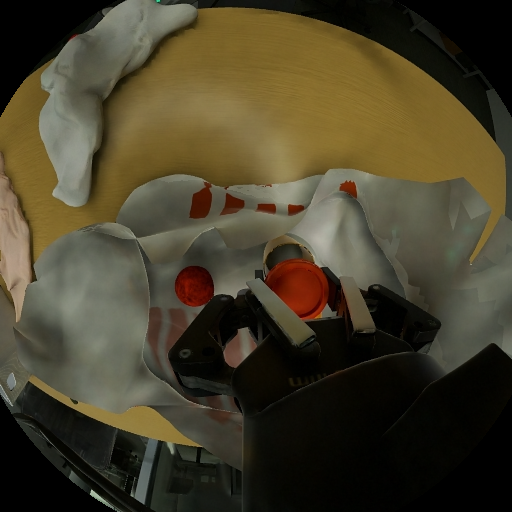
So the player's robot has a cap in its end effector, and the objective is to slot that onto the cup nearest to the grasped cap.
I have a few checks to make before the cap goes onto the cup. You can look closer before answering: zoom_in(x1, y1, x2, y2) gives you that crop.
zoom_in(220, 190, 350, 320)
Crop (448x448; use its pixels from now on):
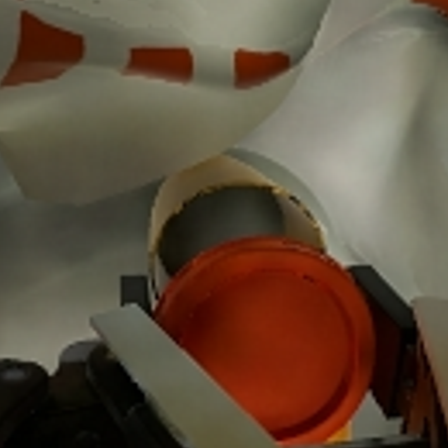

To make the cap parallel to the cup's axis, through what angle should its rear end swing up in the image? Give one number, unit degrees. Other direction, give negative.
-7

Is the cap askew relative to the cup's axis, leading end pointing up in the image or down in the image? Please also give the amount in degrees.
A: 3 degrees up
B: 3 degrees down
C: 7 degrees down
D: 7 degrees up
C

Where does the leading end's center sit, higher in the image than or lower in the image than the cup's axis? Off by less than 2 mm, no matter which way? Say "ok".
Lower

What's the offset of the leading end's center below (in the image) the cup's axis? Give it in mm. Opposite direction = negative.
+11.5

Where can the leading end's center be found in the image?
x=261, y=349

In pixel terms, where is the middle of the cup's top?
x=241, y=269

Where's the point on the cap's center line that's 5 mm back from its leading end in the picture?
x=267, y=356

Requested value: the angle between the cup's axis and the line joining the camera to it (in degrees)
24 degrees

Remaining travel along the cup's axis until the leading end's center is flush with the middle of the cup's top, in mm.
22.3 mm

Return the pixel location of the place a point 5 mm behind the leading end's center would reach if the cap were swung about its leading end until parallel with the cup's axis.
x=267, y=359

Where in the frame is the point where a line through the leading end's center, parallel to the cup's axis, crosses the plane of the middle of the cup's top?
x=239, y=312

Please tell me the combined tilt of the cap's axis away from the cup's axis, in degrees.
8 degrees
